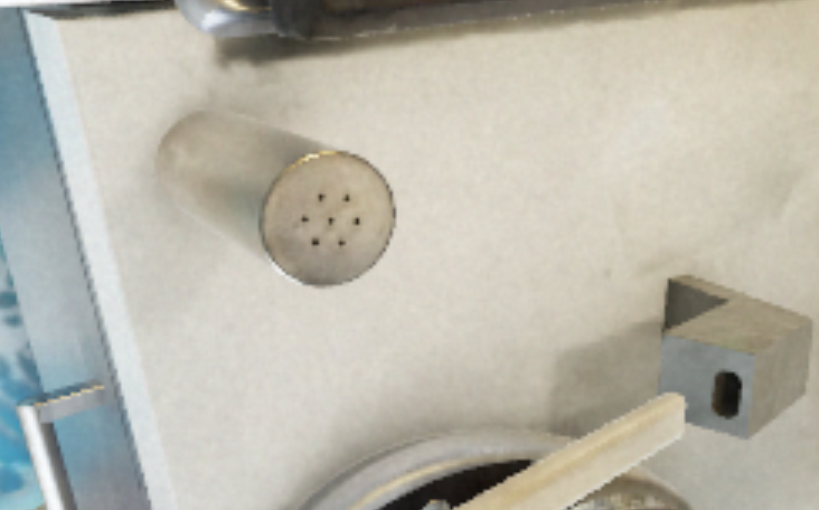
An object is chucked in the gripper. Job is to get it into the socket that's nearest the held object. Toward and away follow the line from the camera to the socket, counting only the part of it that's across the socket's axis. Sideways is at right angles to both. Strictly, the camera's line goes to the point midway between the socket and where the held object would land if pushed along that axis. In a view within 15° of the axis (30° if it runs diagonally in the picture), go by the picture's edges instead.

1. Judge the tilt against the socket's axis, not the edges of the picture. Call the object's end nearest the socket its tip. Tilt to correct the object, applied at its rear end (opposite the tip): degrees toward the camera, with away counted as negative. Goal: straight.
7.4°
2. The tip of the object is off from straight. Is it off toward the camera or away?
toward
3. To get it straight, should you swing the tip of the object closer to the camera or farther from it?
farther
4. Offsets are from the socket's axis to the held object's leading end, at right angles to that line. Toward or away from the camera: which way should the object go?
Toward the camera
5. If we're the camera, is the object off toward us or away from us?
away from us
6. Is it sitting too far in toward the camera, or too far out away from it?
Too far out away from it
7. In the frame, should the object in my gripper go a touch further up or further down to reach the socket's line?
down
